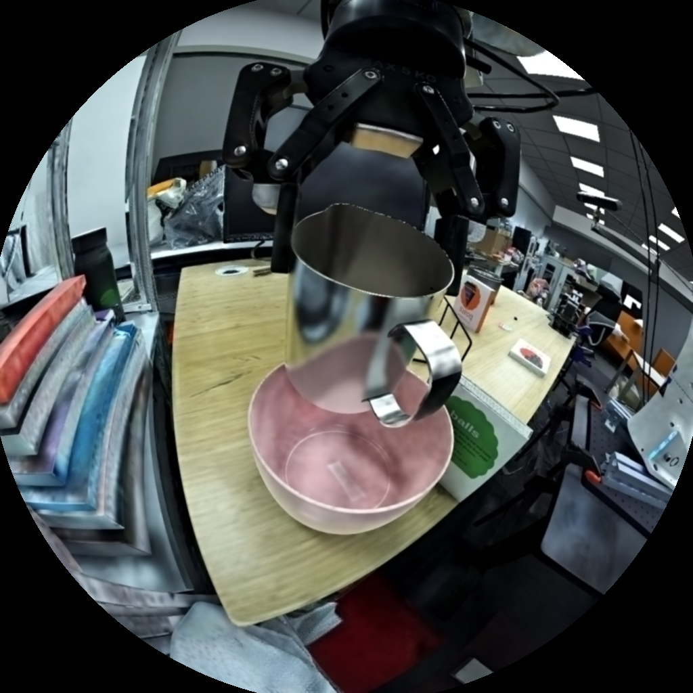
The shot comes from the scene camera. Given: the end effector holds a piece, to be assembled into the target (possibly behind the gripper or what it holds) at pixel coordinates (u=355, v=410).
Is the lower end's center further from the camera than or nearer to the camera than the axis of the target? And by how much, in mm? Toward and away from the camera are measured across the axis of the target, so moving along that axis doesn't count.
further, 29.5 mm

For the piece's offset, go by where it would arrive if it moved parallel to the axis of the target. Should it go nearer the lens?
Yes

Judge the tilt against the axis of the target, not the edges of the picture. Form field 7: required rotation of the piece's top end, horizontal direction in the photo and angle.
Left, 4°

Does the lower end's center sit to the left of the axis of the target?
yes

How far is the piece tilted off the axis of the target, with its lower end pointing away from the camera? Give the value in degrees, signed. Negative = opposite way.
18

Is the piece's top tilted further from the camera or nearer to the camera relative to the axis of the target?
nearer
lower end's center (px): (344, 357)
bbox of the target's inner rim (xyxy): [250, 350, 451, 508]
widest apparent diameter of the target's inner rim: 203 px
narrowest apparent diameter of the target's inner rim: 155 px
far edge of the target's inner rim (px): (364, 352)
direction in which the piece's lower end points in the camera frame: [-0.16, 0.59, 0.79]
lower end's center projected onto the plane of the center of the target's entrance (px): (341, 374)
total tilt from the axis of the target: 19°
